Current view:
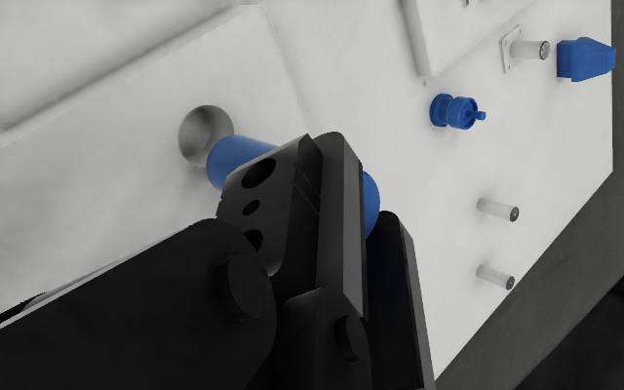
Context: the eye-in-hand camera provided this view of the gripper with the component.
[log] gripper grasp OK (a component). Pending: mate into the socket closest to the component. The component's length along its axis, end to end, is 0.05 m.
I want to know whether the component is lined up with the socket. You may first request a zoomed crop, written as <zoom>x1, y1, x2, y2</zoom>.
<zoom>100, 40, 300, 240</zoom>
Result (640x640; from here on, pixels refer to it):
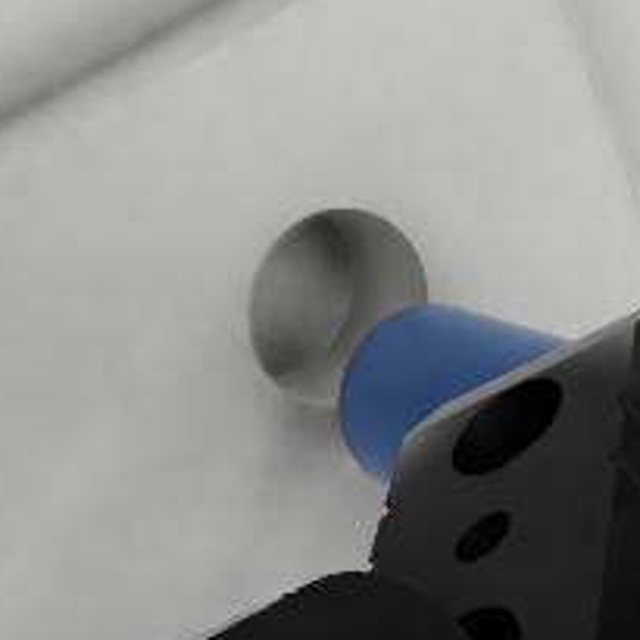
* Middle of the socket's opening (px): [342, 309]
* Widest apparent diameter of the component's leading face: 194 px
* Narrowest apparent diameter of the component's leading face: 175 px
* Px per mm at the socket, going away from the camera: 10.6
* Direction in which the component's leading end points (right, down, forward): [-0.54, -0.22, 0.81]
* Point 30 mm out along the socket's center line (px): [541, 376]
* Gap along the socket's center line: 10 mm
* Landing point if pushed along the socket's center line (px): [369, 376]
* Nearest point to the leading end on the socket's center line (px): [400, 328]

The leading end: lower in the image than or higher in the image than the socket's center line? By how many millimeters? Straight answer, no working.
Lower, 5 mm

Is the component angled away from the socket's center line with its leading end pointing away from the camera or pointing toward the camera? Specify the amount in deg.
Away, 6°

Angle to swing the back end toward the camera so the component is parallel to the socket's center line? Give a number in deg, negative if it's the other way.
-6

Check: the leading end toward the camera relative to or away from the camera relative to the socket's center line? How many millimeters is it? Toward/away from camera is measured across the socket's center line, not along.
Away, 5 mm

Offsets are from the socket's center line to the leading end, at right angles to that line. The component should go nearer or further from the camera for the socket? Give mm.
Nearer, 5 mm.
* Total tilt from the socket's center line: 6°
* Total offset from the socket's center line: 7 mm
